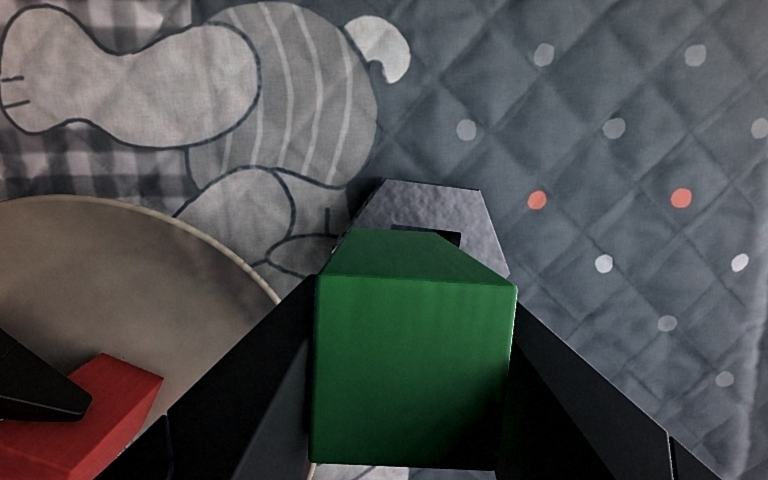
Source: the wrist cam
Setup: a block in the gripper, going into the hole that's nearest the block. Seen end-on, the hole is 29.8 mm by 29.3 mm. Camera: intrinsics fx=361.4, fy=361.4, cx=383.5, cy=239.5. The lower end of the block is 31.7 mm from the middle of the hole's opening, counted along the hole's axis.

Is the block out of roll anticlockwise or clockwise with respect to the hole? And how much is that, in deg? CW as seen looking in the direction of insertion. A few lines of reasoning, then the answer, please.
Across its leading end, its midline runs from (347, 270) to (433, 275)
Matched to the hole, that would run from (348, 267) to (432, 277)
So it's rolled about 3° anticlockwise
Answer: 3° anticlockwise
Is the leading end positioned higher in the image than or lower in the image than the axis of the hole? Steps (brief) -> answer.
Leading end at (390, 272), hole at (421, 263)
Gap along the axis ≈ 31.7 mm
Pushed straight in, it lands at (386, 252)
Its miss has a component of 11.7 px toward the top of the picture
Scale that way ≈ 2.36 px/mm
Offset = 11.7 / 2.36 = 5.0 mm
Answer: higher
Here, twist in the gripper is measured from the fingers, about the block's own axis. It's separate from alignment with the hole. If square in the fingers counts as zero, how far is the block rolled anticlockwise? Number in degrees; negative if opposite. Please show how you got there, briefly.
Across its leading end, its midline runs from (347, 270) to (433, 275)
Square in the fingers, that would run from (347, 270) to (433, 274)
So it's rolled about 1° clockwise
Answer: -1
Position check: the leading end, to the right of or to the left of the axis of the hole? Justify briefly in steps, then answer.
Leading end at (390, 272), hole at (421, 263)
Gap along the axis ≈ 31.7 mm
Pushed straight in, it lands at (386, 252)
Its miss has a component of 35.0 px to the left
Scale that way ≈ 2.41 px/mm
Offset = 35.0 / 2.41 = 14.5 mm
Answer: left
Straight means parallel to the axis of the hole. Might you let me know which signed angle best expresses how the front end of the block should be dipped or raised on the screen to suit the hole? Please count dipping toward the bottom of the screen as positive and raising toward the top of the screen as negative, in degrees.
-3°
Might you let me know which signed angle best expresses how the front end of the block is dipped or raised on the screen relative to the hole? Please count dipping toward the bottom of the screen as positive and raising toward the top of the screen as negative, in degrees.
+3°
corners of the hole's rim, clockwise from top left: (391, 223), (461, 232), (450, 301), (381, 293)
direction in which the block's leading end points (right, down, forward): [-0.02, -0.13, 0.99]
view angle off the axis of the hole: 16°
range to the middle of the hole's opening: 15.1 cm
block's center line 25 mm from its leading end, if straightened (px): (396, 298)
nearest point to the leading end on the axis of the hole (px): (434, 286)
